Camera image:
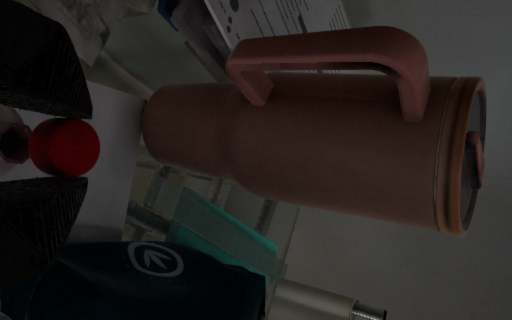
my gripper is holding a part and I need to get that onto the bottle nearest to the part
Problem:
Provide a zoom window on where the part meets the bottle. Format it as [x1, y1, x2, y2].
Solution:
[0, 80, 120, 200]
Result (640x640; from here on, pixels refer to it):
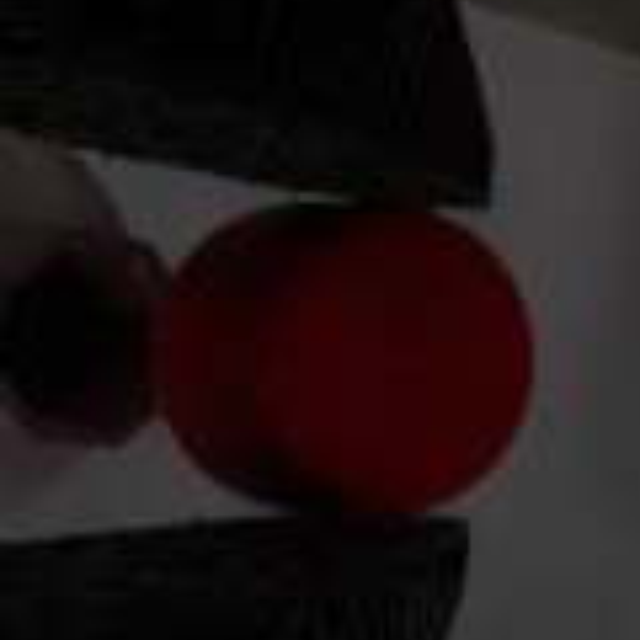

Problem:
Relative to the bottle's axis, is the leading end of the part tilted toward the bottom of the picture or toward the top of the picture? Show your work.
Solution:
Leading end at (293, 356)
10 mm back along its center line: (368, 359)
If it were straight, that would be at (370, 368)
The difference has a component of 8.7 px toward the top of the picture
At about 13.18 px/mm, that's 8.7 / 13.18 = 0.7 mm
Its tail end leans asin(0.7 / 10) = 4° that way, so its leading end points toward the bottom of the picture
Answer: Down

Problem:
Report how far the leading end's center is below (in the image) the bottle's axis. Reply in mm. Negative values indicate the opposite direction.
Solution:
-1.0

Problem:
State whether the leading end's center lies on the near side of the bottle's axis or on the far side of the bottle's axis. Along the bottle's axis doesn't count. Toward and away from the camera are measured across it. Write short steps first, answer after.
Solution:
Leading end at (293, 356), bottle at (91, 339)
Gap along the axis ≈ 24.5 mm
Pushed straight on, it lands at (121, 330)
Its miss has a component of 28.2 px to the far side
Scale that way ≈ 11.8 px/mm
Offset = 28.2 / 11.8 = 2.4 mm
Answer: Far side

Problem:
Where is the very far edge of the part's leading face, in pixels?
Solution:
(427, 377)

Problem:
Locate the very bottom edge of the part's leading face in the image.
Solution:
(273, 508)

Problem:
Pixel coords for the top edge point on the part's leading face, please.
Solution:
(313, 206)

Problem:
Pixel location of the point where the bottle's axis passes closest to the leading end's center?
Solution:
(263, 365)
